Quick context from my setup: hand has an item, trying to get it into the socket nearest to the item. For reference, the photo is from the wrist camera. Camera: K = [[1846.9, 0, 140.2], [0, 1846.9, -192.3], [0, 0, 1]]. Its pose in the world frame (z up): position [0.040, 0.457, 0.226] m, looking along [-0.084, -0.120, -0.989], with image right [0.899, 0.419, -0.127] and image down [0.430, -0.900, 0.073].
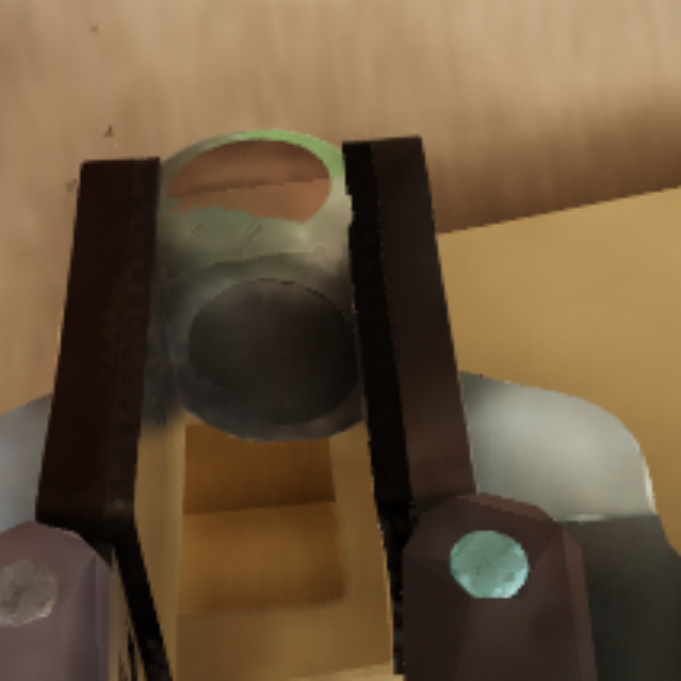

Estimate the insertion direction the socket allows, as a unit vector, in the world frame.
[0.57, -0.75, -0.34]
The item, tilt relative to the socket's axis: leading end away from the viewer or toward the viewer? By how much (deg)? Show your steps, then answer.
If it were straight, the item would be seen about 50° from end-on
It's seen about 51° from end-on
Its rear end leans 51 - 50 = 1° away from the viewer, so its leading end points toward the viewer
=> toward, 1 degree
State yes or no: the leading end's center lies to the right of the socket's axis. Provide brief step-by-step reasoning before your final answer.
Leading end at [288, 370], socket at [215, 511]
Gap along the axis ≈ 14.4 mm
Pushed straight in, it lands at [322, 496]
Its miss has a component of 106.9 px to the right
Scale that way ≈ 11.12 px/mm
Offset = 106.9 / 11.12 = 9.6 mm
=> yes
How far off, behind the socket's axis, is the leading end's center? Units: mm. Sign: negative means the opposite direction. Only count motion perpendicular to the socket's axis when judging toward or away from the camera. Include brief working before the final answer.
Leading end at [288, 370], socket at [215, 511]
Gap along the axis ≈ 14.4 mm
Pushed straight in, it lands at [322, 496]
Its miss has a component of 16.8 px toward the viewer
Scale that way ≈ 8.09 px/mm
Offset = 16.8 / 8.09 = 2.1 mm
=> -2.1
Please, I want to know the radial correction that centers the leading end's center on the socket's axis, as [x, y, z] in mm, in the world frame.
[-7.9, -5.9, -0.2]
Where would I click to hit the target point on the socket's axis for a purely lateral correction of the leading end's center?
[177, 387]
